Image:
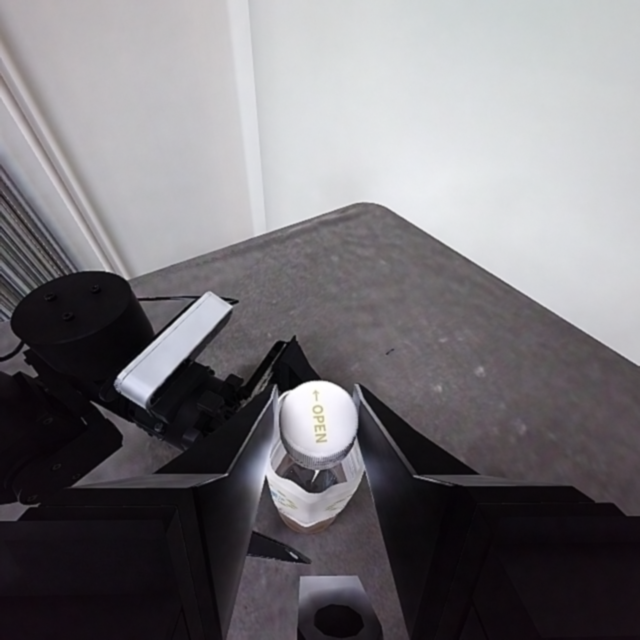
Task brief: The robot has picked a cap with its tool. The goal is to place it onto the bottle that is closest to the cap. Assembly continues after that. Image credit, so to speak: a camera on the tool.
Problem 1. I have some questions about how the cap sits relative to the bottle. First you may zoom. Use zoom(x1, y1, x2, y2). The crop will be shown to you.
zoom(200, 360, 390, 550)
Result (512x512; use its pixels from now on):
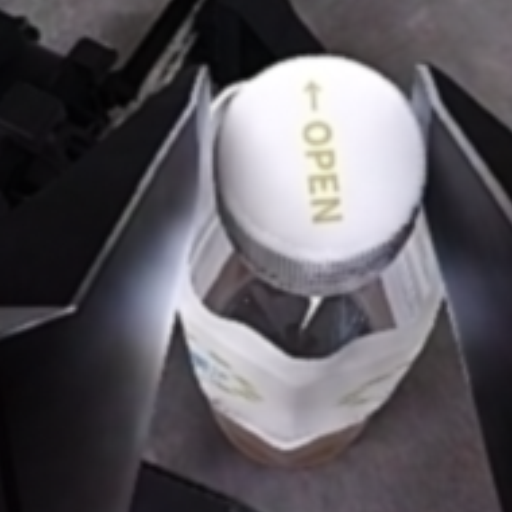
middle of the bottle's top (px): (325, 119)
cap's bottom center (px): (317, 189)
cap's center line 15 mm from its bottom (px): (321, 148)
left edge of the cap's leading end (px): (219, 176)
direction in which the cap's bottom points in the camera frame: [-0.04, 0.66, 0.75]
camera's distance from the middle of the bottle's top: 13.5 cm
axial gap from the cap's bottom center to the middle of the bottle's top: 3 mm
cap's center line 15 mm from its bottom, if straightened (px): (322, 149)
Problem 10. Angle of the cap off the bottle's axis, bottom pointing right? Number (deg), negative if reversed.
0
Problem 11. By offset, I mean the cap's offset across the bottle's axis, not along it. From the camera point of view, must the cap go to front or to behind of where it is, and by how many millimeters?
To behind, 12 mm
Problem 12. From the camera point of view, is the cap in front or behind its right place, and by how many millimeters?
In front, 12 mm
